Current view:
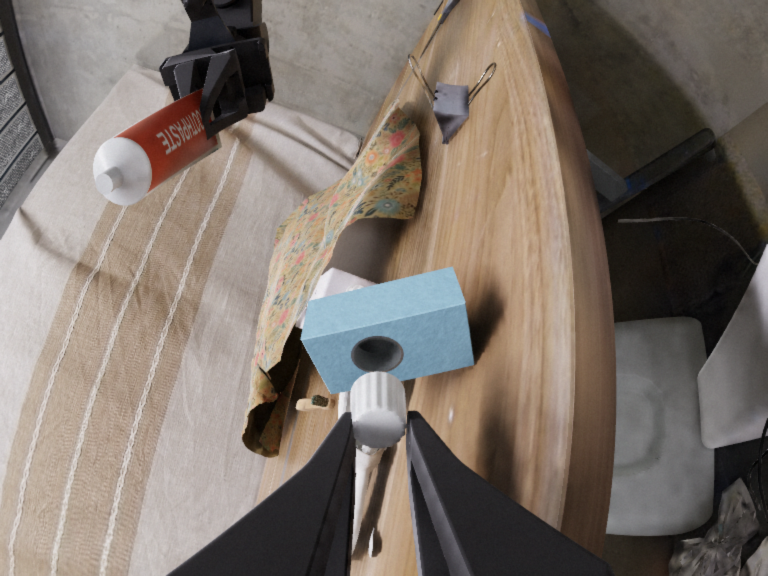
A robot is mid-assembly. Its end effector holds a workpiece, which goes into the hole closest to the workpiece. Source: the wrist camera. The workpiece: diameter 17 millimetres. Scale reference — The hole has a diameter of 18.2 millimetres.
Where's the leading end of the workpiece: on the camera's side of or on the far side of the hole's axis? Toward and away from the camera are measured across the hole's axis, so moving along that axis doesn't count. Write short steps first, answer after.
Leading end at (377, 394), hole at (377, 355)
Gap along the axis ≈ 27.4 mm
Pushed straight in, it lands at (376, 336)
Its miss has a component of 18.9 px towards the camera
Scale that way ≈ 1.94 px/mm
Offset = 18.9 / 1.94 = 9.7 mm
Answer: Camera's side
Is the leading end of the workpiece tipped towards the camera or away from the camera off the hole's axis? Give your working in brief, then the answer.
If it were straight, the workpiece would be seen about 50° from end-on
It's seen about 33° from end-on
Its back end leans 50 - 33 = 17° towards the camera, so its leading end points away from the camera
Answer: Away
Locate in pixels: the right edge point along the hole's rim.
(401, 354)
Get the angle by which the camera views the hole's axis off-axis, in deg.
45
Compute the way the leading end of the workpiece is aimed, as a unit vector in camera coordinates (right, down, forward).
[-0.03, -0.29, 0.96]
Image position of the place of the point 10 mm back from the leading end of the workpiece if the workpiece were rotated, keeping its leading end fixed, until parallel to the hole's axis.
(378, 420)
